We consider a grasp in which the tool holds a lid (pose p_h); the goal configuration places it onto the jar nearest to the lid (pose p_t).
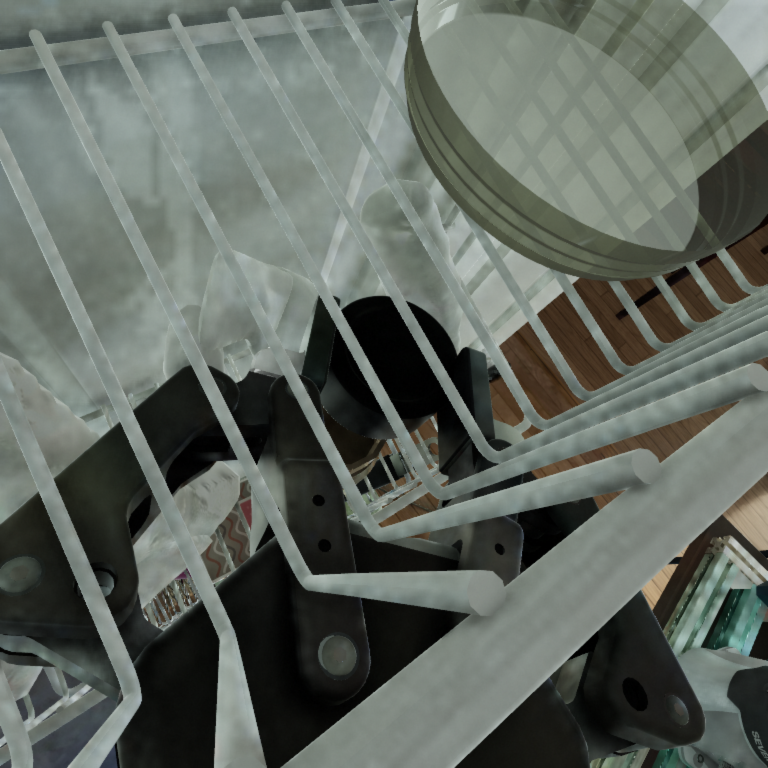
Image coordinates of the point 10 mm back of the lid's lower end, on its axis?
[386, 365]
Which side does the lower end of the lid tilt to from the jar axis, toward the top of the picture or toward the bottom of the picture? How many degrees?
6° down
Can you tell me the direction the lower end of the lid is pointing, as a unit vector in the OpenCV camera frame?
[-0.35, 0.44, 0.82]
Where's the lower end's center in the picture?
[375, 379]
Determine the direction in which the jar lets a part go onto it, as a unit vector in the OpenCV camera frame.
[-0.27, 0.35, 0.90]
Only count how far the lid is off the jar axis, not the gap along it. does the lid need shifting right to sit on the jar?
no
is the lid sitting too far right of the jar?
yes
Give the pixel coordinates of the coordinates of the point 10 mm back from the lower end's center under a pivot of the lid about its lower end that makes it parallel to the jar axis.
[383, 368]
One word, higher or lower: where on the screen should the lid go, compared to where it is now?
lower
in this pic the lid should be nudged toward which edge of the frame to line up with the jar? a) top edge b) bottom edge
b
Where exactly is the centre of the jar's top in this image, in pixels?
[339, 417]
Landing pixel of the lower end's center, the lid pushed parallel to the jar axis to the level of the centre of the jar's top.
[362, 396]
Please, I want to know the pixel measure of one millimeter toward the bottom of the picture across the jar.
2.6
